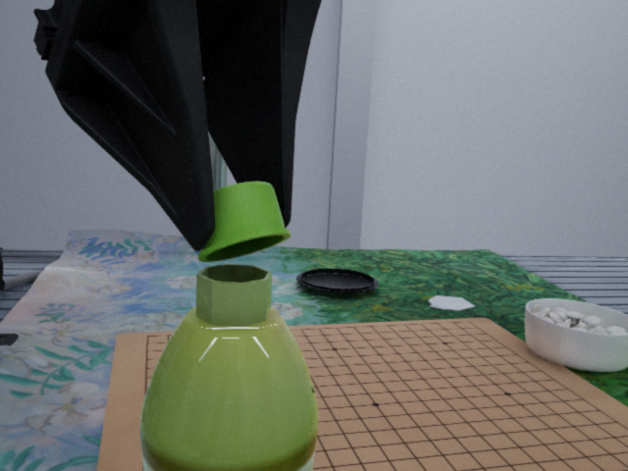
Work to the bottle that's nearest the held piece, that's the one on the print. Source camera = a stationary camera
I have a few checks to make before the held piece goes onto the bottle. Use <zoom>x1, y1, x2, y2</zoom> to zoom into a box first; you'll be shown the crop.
<zoom>160, 150, 350, 340</zoom>
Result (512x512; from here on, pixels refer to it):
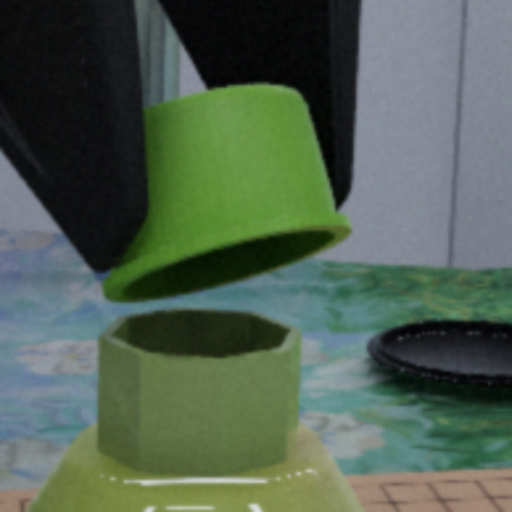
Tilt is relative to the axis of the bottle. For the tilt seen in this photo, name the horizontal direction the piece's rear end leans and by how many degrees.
Left, 16°
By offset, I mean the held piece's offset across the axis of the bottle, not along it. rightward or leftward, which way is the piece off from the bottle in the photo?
rightward
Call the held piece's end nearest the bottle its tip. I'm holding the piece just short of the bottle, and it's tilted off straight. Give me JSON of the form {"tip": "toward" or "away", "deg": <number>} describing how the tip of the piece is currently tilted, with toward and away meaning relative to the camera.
{"tip": "toward", "deg": 23}
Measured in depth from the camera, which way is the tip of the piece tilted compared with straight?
Toward the camera
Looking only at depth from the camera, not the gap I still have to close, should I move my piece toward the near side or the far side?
Toward the far side.
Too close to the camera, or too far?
Too close.
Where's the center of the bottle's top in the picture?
[201, 332]
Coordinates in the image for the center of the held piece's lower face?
[229, 265]
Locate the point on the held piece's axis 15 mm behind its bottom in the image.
[200, 154]
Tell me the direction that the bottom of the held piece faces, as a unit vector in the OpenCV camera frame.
[0.28, 0.95, -0.15]
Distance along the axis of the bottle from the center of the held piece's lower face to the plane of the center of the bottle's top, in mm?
9.9 mm
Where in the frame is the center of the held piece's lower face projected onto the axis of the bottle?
[203, 259]
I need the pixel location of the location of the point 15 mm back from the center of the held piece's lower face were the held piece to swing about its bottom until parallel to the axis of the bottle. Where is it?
[233, 149]
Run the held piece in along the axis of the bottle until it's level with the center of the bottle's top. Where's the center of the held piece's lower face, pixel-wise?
[227, 339]
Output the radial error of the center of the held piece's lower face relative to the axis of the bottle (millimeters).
4.6 mm
